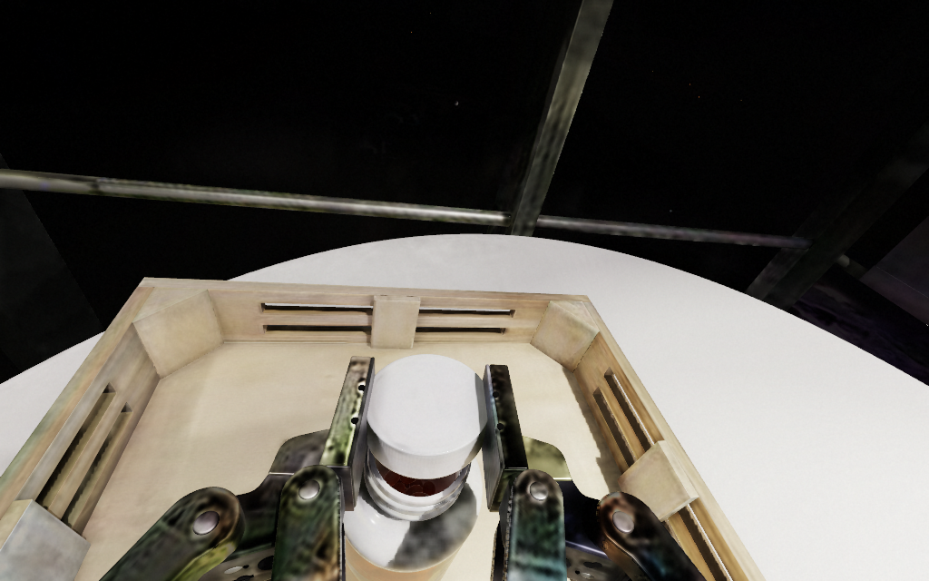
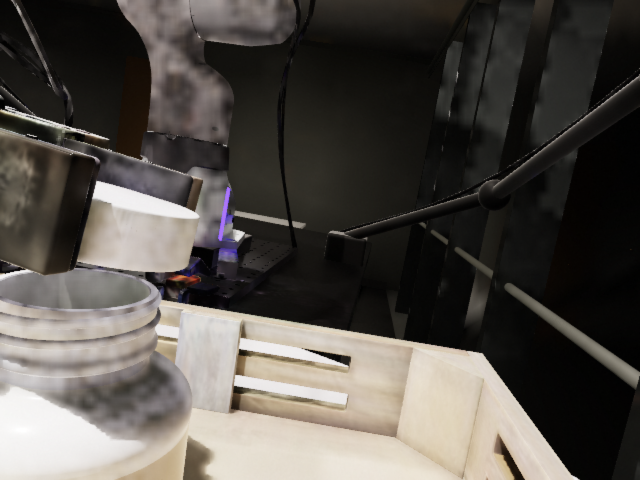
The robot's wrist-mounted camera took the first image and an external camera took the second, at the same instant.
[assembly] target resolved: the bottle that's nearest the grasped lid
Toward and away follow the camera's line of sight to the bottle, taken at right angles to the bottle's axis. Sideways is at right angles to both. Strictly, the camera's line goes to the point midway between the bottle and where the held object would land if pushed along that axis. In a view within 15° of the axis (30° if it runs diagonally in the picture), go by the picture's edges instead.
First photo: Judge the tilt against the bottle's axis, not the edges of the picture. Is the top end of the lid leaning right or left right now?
Left
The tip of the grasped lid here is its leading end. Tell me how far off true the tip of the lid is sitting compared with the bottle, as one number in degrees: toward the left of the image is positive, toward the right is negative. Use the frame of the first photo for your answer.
-6°
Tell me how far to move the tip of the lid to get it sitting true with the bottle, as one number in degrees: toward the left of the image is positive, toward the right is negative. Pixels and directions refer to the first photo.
6°
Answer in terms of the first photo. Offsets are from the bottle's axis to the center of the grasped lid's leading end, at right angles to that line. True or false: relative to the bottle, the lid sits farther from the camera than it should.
True
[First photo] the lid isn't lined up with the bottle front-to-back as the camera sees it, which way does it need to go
forward, toward the camera
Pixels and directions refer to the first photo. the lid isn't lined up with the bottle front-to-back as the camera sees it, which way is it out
back, away from the camera
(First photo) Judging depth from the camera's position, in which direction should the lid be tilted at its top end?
Toward the camera's position
